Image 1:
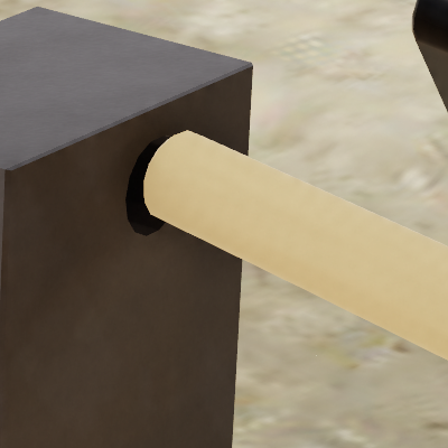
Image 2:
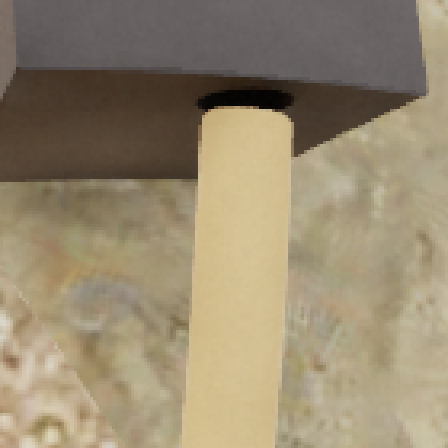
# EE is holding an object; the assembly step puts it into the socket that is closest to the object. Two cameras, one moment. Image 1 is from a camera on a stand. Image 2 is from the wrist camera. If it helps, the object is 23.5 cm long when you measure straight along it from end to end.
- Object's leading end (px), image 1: (167, 171)
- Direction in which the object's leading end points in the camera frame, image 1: [-0.80, -0.33, 0.50]
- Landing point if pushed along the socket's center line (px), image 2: (245, 95)
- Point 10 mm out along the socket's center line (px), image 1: (211, 200)

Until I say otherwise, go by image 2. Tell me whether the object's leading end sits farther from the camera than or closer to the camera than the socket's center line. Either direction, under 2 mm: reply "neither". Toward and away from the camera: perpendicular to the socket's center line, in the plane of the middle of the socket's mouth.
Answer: Closer

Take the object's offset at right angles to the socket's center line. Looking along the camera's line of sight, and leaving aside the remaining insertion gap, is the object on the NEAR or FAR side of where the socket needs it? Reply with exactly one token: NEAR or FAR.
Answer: NEAR
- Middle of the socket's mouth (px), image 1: (155, 185)

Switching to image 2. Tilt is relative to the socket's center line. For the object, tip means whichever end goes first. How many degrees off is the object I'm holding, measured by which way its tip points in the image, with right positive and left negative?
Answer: 5°

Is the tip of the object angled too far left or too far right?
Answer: Too far right
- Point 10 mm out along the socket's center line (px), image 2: (251, 160)
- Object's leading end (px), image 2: (246, 112)
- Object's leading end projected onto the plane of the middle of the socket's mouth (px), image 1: (151, 166)

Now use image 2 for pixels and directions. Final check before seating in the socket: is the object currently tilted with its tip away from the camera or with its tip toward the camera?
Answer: It is tilted with its tip 5° toward the camera.
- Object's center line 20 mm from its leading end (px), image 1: (275, 217)
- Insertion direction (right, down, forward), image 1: [-0.83, -0.22, 0.51]
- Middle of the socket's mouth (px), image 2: (246, 101)
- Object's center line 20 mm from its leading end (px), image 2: (246, 237)
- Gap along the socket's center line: 2.9 mm

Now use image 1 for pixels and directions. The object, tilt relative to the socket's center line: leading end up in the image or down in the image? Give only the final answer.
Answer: Up
